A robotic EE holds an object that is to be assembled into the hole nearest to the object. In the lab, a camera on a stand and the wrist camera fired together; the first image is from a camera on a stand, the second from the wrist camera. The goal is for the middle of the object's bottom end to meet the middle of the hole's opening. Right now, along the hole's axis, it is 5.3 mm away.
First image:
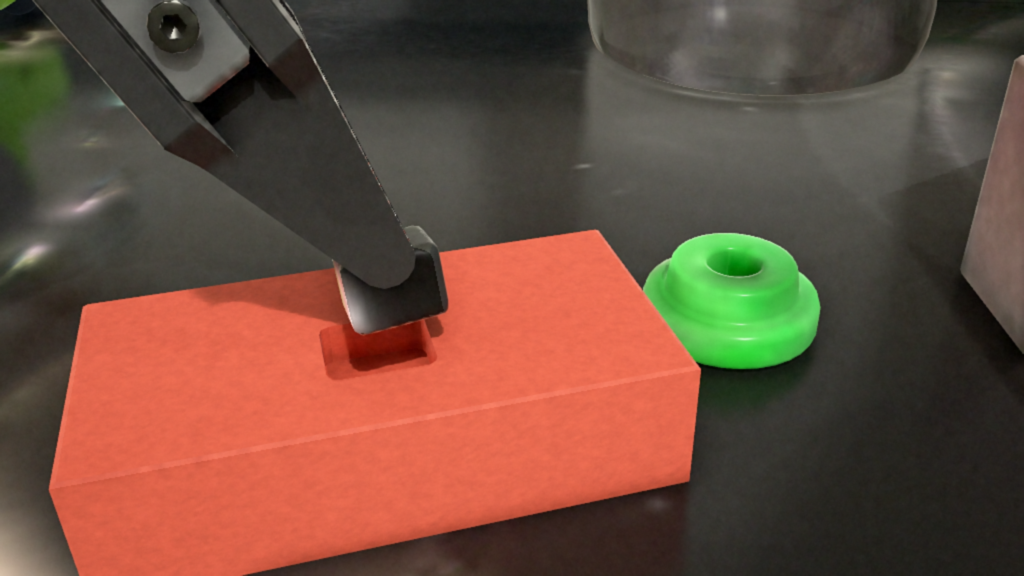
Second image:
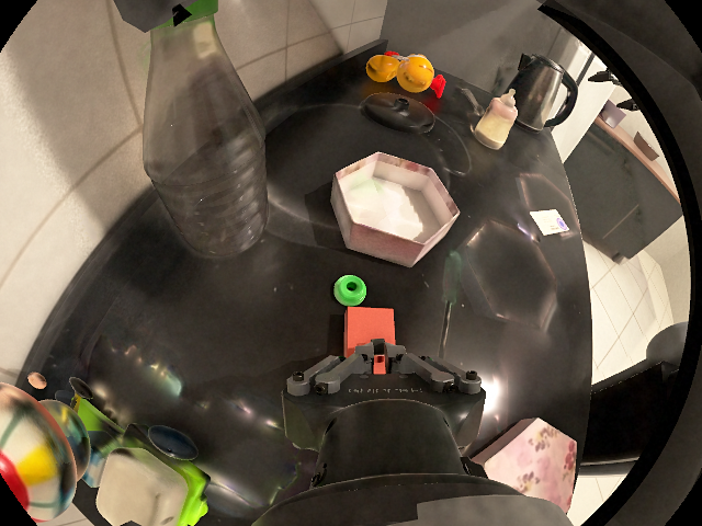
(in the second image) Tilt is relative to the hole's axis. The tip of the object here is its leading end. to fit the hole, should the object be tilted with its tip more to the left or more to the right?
left
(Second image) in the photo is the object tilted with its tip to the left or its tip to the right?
right
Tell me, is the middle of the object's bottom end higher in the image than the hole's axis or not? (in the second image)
yes
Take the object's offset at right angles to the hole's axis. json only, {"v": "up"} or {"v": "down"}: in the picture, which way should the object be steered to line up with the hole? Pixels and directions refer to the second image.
{"v": "down"}
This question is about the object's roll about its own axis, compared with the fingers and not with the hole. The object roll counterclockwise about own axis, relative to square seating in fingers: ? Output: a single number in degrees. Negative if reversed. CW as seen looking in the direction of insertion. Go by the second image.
5
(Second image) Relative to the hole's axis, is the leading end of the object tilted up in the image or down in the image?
up
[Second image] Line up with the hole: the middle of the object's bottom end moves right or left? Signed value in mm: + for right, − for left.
-0.6
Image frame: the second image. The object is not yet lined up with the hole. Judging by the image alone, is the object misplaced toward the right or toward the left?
Toward the right
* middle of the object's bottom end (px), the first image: (397, 313)
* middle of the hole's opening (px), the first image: (377, 345)
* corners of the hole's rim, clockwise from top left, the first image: (317, 328), (421, 311), (439, 362), (327, 382)
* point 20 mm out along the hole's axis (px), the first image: (364, 225)
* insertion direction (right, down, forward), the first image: [0.02, 0.85, 0.53]
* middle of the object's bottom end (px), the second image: (377, 348)
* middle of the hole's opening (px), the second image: (375, 353)
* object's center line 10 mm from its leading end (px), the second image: (378, 346)
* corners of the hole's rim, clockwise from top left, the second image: (367, 344), (383, 344), (383, 362), (367, 362)
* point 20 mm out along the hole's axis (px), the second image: (381, 348)
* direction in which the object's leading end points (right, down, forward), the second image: [0.06, 0.44, 0.90]
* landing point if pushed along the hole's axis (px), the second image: (376, 349)
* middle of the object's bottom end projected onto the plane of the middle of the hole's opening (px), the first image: (400, 343)
